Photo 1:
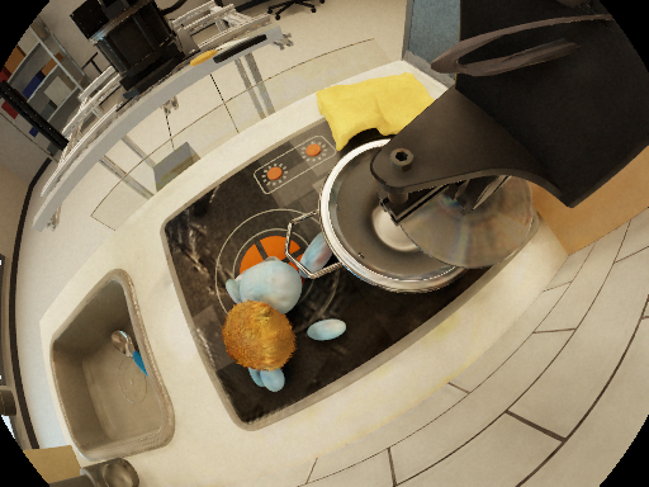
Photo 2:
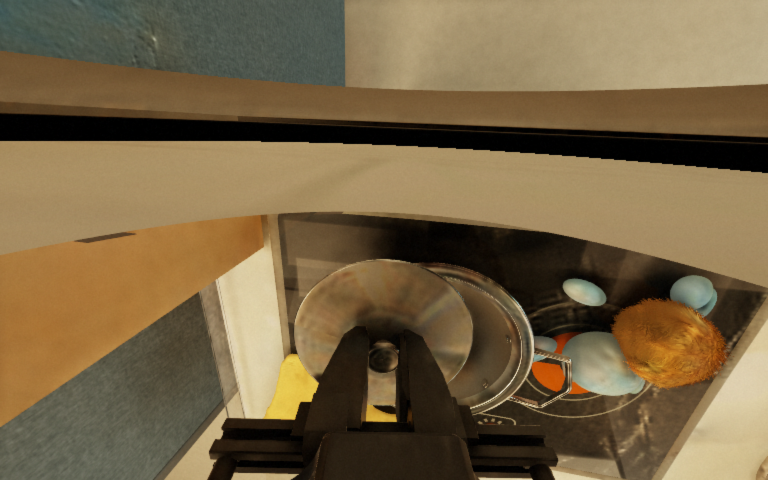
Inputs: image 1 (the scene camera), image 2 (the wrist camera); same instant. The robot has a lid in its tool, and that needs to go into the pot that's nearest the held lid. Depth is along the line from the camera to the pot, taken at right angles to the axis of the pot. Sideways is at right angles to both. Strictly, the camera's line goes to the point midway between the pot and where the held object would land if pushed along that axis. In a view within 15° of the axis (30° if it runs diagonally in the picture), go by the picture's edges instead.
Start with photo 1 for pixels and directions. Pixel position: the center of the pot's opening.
(407, 202)

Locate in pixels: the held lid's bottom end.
(465, 189)

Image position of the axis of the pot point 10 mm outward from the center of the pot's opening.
(409, 193)

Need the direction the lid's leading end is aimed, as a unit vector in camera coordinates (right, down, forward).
[0.28, 0.24, 0.93]

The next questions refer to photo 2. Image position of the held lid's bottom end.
(383, 339)

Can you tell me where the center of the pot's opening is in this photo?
(430, 349)

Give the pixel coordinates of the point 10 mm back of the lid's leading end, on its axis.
(383, 355)

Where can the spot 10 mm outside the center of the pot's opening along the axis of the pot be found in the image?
(430, 364)

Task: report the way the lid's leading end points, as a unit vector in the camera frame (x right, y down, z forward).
[0.00, -0.36, 0.93]

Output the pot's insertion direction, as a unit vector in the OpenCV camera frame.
[0.17, -0.36, 0.92]

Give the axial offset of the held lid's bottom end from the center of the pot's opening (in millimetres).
18

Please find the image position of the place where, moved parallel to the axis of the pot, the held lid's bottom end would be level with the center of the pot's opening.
(389, 316)

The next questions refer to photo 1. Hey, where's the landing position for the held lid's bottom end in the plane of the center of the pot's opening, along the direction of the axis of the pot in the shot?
(455, 206)

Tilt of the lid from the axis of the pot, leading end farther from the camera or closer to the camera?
farther

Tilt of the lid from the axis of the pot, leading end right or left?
right
